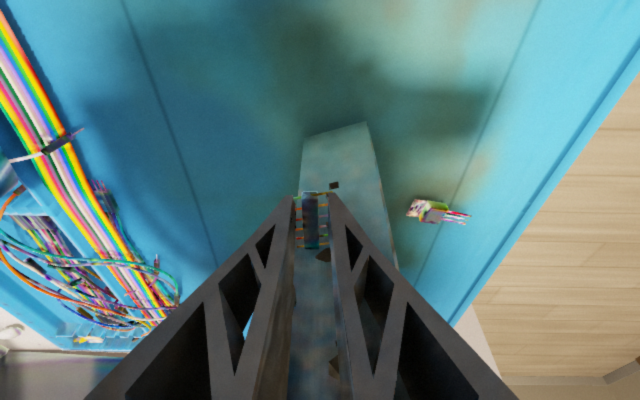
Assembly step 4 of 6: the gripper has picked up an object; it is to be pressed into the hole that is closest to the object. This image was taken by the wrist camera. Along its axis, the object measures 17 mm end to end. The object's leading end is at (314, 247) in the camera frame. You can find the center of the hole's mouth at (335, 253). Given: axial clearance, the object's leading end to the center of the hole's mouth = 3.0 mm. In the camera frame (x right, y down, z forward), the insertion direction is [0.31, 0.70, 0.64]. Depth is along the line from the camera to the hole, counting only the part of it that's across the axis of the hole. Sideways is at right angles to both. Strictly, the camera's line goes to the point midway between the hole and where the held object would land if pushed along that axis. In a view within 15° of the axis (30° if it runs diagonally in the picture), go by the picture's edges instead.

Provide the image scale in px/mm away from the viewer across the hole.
3.3
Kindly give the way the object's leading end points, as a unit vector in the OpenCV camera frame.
[0.00, 0.73, 0.68]
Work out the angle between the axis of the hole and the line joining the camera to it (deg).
39.6 deg
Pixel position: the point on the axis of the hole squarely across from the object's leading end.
(331, 245)
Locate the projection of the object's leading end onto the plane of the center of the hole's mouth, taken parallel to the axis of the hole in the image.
(318, 254)
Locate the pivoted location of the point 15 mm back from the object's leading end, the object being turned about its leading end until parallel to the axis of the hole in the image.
(290, 203)
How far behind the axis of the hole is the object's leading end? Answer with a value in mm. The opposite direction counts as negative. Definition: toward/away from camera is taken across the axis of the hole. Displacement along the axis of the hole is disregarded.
1.9
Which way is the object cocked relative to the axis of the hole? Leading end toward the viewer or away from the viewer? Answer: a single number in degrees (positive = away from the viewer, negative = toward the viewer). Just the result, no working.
6.6
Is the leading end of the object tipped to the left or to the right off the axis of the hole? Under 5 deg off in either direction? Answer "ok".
left
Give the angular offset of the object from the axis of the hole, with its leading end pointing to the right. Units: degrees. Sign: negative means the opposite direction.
-16.8
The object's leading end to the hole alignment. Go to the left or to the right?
right
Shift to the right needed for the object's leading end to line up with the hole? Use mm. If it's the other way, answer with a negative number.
3.8
